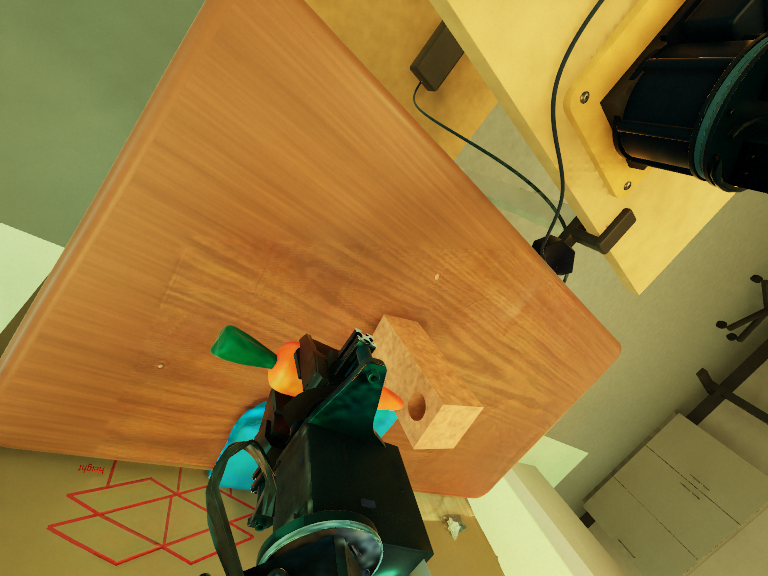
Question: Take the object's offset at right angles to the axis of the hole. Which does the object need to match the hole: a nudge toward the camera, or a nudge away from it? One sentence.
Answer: It needs a nudge toward the camera.
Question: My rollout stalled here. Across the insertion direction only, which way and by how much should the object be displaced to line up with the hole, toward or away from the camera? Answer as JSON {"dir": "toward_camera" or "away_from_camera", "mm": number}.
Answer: {"dir": "toward_camera", "mm": 2}
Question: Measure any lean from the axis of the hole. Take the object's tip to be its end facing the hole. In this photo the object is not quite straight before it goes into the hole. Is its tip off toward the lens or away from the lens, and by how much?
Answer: Away from the lens, 3.2°
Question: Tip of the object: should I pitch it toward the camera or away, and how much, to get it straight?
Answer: Toward, 3.2°
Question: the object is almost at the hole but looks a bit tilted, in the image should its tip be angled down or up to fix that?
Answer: its tip should be angled up.
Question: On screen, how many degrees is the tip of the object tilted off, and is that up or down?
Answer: 11.5°, down
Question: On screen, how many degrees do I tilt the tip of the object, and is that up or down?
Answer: 11.5°, up
